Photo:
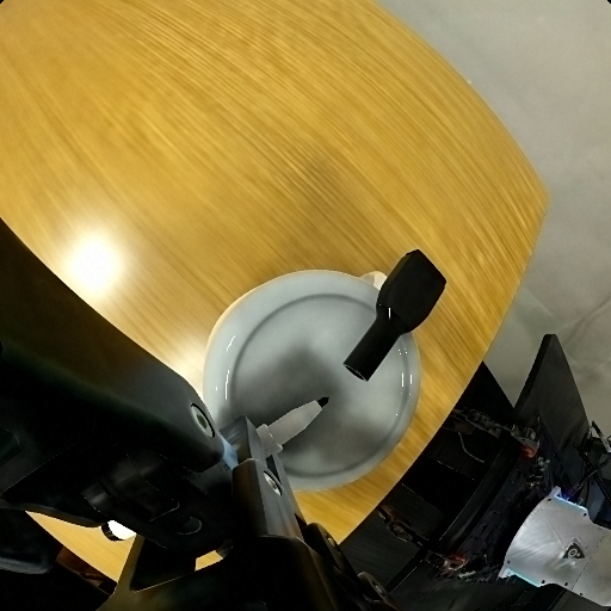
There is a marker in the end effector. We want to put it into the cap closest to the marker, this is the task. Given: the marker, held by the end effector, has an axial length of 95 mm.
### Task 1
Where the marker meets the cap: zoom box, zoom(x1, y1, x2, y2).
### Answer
zoom(230, 310, 390, 470)
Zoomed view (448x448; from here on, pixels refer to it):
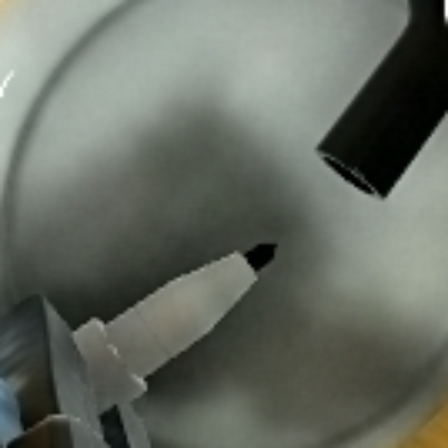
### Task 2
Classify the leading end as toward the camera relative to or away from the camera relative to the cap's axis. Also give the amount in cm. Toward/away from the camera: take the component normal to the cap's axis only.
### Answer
Unclear from this view: somewhere between 0.2 cm toward and 1.0 cm away. A closer look or another angle would help.
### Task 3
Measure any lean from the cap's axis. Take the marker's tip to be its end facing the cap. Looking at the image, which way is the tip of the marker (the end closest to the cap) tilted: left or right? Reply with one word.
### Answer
right
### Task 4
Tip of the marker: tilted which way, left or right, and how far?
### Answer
15.1° to the right
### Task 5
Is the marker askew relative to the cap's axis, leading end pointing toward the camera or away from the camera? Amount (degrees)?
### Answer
5.2° away
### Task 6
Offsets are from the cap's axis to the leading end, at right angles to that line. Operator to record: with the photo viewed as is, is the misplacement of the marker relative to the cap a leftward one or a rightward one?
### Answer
Leftward
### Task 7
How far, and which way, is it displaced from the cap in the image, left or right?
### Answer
2 mm left
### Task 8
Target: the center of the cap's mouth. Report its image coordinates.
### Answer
[348, 175]
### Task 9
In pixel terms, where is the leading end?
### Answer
[277, 243]
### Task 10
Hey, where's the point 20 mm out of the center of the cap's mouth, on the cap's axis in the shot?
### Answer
[238, 316]
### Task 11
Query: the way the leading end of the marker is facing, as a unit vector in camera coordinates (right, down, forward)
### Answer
[0.81, -0.54, 0.23]
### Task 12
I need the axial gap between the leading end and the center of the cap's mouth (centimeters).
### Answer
1.1
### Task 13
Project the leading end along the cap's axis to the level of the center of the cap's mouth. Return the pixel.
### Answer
[336, 166]
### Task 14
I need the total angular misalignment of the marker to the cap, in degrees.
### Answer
16.0
